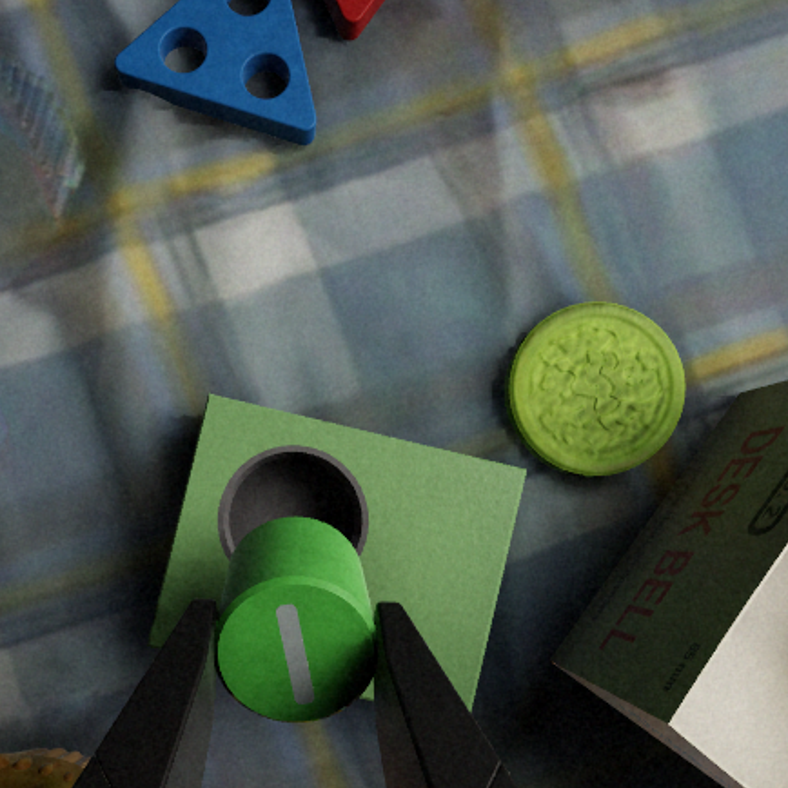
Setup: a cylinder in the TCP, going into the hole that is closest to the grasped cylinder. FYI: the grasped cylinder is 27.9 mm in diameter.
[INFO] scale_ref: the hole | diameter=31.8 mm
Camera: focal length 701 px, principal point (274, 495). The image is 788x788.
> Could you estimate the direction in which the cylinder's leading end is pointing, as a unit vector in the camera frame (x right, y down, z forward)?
[0.02, -0.31, 0.95]
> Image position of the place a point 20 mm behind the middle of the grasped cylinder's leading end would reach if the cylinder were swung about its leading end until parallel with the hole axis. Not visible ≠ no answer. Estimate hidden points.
(297, 588)
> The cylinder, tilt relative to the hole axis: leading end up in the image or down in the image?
Up
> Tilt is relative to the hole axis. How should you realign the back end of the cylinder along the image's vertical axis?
Tilt it up
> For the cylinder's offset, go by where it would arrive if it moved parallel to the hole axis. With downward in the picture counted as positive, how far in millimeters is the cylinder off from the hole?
+11.9 mm
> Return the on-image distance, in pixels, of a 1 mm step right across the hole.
4.3
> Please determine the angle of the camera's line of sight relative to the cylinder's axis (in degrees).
25
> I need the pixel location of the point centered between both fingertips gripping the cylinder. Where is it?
(289, 618)
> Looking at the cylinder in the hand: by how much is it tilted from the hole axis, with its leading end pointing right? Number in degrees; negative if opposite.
1
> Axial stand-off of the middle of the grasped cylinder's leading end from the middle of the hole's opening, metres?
Unclear from nearly end-on: probably 0.0060 to 0.0230 m. A side view would settle it.
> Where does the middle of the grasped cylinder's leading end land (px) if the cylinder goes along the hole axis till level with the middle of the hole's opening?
(292, 572)
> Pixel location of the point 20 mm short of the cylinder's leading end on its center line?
(295, 625)
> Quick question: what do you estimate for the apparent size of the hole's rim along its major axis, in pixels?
139
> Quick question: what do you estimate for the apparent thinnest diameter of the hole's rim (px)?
138
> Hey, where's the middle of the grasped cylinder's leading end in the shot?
(294, 578)
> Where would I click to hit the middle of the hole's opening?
(293, 520)
